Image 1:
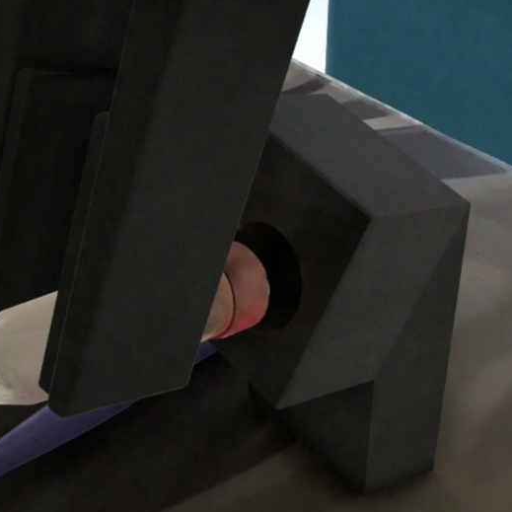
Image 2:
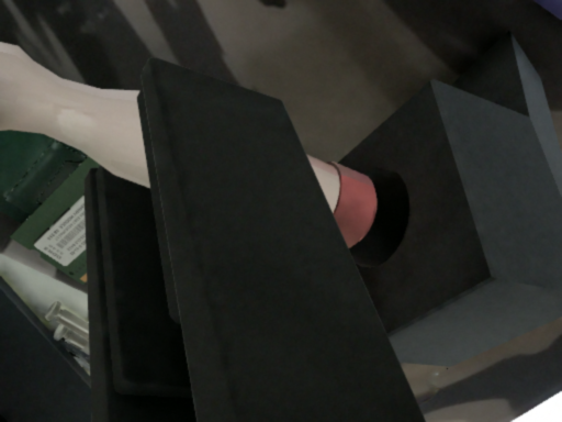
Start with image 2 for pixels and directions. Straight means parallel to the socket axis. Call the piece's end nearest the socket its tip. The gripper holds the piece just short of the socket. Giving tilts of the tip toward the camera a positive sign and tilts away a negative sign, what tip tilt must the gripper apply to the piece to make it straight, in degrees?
-5°
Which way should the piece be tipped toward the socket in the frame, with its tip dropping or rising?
rising
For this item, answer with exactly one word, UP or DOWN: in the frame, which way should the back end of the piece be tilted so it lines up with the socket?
DOWN
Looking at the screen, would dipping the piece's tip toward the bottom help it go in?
No
